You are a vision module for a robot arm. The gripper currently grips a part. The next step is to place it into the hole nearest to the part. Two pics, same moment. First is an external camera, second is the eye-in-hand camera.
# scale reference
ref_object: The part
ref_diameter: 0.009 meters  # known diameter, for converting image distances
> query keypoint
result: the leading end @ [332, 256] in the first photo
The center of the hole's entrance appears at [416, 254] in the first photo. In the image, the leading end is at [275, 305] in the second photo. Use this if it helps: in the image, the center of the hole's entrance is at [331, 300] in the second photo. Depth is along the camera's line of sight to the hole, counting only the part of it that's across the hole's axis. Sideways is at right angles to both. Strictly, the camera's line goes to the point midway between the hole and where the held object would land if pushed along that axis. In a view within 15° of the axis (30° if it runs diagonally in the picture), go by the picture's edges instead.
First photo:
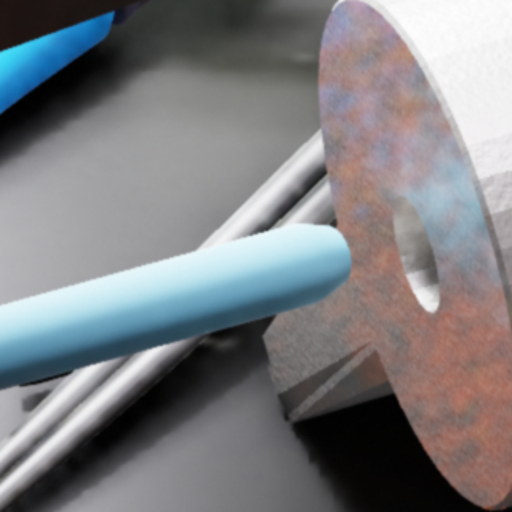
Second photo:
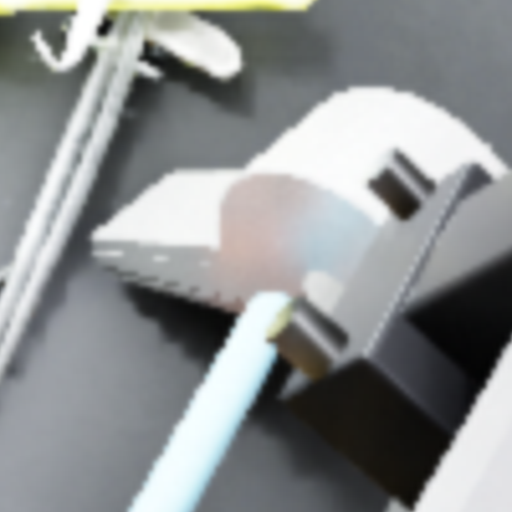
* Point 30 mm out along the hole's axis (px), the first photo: [160, 328]
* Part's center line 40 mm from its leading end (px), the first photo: [39, 337]
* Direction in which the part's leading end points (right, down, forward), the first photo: [0.75, -0.21, 0.62]
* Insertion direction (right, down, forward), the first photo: [0.92, -0.27, 0.30]
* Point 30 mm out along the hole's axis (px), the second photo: [226, 400]
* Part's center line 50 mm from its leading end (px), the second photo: [168, 499]
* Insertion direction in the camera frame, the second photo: [0.69, -0.56, 0.46]
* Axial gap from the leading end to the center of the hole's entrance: 7.3 mm
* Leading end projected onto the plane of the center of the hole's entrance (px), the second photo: [300, 282]
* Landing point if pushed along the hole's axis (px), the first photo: [393, 238]
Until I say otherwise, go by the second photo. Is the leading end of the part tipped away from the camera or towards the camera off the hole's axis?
Away
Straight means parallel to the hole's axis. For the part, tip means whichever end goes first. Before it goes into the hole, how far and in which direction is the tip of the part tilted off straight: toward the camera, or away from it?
16° away from the camera
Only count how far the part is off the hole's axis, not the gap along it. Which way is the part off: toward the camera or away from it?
Away from the camera, 4.0 mm.
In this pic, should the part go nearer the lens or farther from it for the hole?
Nearer
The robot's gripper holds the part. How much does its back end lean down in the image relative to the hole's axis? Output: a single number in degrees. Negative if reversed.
14
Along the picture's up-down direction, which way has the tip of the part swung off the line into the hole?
Upward
